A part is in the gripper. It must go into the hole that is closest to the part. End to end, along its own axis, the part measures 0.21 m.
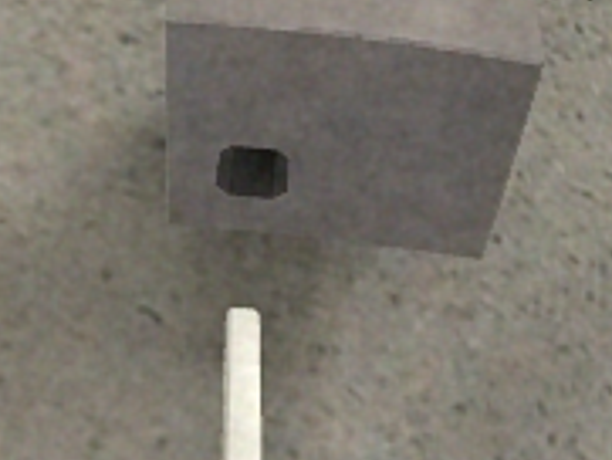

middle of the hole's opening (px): [252, 172]
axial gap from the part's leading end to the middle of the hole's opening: 24 mm
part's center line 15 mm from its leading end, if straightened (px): [235, 397]
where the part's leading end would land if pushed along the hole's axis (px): [251, 197]
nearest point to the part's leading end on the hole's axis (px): [242, 289]
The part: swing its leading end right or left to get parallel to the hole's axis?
right
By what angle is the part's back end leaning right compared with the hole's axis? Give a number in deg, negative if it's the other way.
4
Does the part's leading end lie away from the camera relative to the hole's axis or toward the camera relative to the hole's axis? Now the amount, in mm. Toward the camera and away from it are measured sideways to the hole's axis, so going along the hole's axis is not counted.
away, 6 mm
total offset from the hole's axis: 6 mm
